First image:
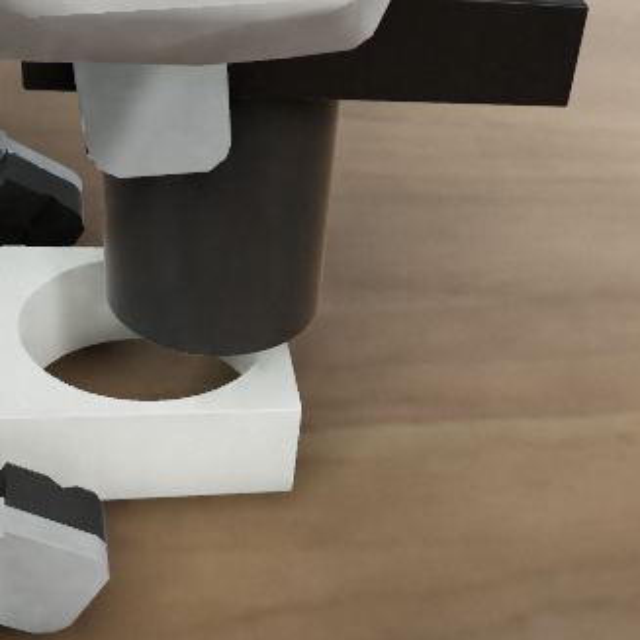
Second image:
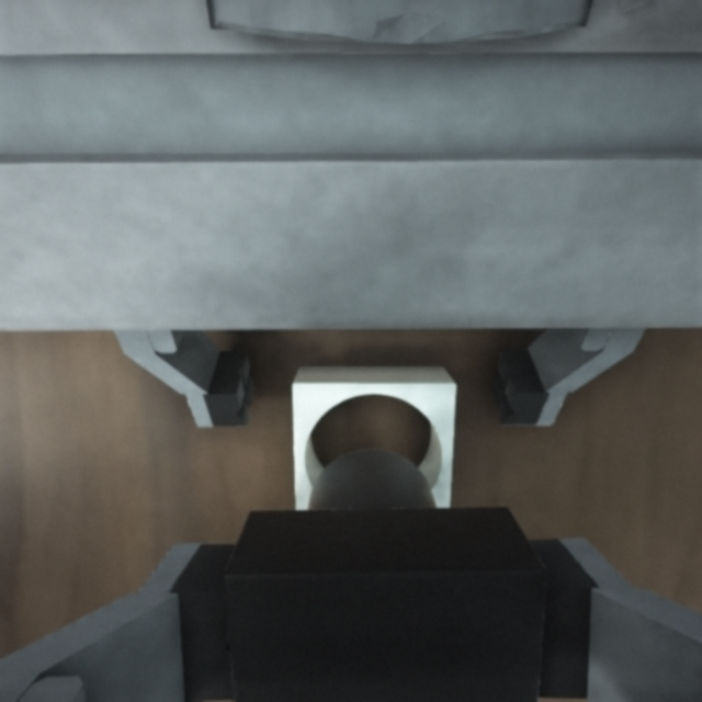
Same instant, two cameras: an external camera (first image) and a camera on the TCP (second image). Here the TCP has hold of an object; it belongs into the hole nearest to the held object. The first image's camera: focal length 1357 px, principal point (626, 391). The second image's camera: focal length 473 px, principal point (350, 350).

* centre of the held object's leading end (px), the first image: (214, 293)
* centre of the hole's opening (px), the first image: (146, 324)
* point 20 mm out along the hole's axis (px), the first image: (148, 229)
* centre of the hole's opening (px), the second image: (373, 459)
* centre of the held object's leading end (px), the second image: (371, 506)
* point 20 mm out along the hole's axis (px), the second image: (377, 493)
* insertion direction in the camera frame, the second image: [0.00, -0.22, 0.98]
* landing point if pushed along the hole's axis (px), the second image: (370, 493)
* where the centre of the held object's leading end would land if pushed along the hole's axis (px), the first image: (212, 327)
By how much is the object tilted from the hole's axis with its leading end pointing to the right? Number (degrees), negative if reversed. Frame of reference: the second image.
0
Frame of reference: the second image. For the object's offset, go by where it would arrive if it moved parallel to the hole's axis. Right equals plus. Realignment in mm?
2 mm
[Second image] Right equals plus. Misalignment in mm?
-2 mm
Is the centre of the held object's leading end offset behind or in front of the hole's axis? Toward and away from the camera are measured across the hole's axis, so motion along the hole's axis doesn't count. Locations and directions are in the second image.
behind
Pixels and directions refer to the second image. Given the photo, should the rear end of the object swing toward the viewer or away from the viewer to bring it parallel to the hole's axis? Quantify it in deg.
away, 1°
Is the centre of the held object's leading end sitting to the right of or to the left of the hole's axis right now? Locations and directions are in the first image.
right
